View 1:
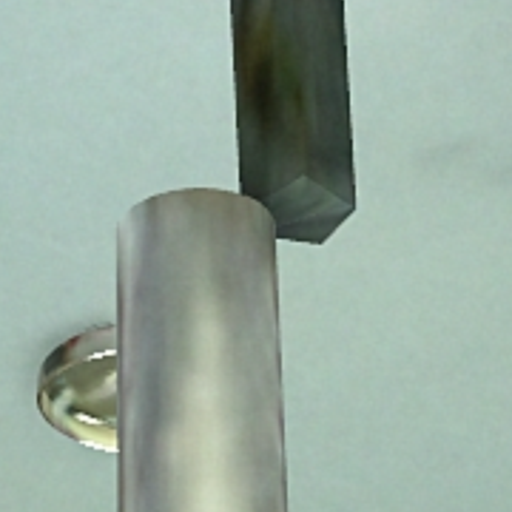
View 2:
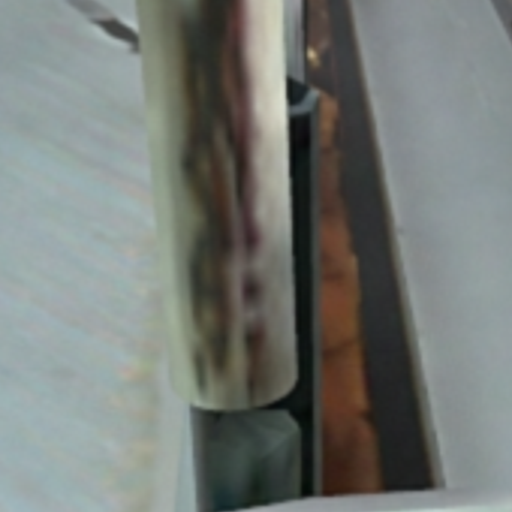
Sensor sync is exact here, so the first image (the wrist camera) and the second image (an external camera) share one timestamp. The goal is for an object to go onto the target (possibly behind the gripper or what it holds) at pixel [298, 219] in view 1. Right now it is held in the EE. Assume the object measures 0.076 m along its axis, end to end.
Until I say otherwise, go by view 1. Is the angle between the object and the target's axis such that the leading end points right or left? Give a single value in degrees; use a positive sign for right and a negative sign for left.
-1.5
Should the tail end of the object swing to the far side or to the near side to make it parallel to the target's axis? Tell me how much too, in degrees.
1.0° to the near side
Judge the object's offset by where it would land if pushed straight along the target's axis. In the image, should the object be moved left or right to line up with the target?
Right
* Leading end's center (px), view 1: (195, 232)
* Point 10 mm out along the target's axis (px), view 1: (300, 333)
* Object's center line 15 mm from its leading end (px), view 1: (199, 407)
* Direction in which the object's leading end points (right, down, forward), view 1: [0.00, -0.94, 0.34]
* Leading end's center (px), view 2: (233, 377)
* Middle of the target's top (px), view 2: (252, 425)
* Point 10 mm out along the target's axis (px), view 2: (248, 330)
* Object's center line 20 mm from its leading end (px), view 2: (221, 188)
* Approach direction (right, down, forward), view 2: [-0.03, 0.87, 0.49]
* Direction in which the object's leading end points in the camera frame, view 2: [-0.02, 0.86, 0.52]
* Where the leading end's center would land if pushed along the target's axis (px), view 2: (234, 385)
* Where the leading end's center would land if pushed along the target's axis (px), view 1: (195, 222)
